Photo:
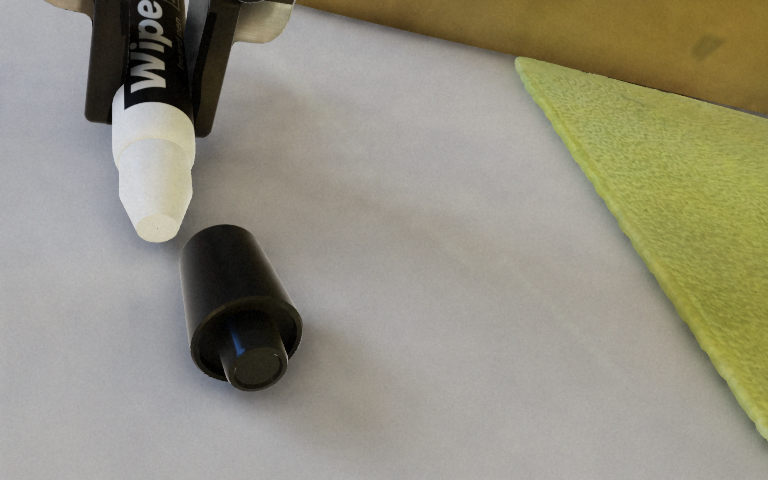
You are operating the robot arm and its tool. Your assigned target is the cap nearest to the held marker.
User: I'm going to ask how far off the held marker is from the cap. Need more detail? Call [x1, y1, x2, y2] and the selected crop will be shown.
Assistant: [0, 50, 310, 360]
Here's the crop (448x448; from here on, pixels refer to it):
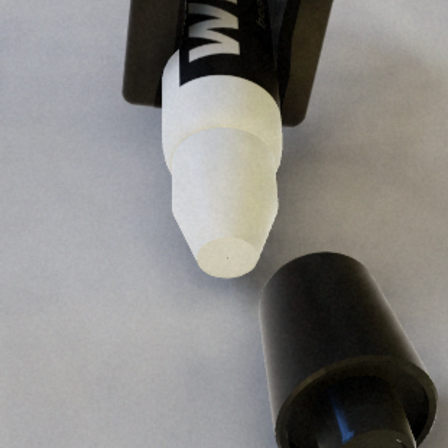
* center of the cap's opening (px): (318, 300)
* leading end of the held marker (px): (227, 258)
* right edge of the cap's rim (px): (373, 284)
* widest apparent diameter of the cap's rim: 115 px
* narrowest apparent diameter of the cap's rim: 88 px
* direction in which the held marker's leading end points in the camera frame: [0.20, 0.73, -0.65]
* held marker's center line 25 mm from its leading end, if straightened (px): (203, 163)
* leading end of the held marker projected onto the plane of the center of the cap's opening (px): (242, 317)
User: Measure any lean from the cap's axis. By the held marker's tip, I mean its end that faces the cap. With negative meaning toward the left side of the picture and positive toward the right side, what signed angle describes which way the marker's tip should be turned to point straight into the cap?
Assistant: +9°
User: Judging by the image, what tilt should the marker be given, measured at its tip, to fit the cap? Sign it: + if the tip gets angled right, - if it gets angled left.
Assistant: 9°
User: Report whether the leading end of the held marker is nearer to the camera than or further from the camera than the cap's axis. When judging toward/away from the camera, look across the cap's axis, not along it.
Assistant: nearer
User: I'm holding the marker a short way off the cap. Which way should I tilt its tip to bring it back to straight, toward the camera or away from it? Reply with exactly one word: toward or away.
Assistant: toward
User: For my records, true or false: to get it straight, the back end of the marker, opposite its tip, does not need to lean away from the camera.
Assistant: False
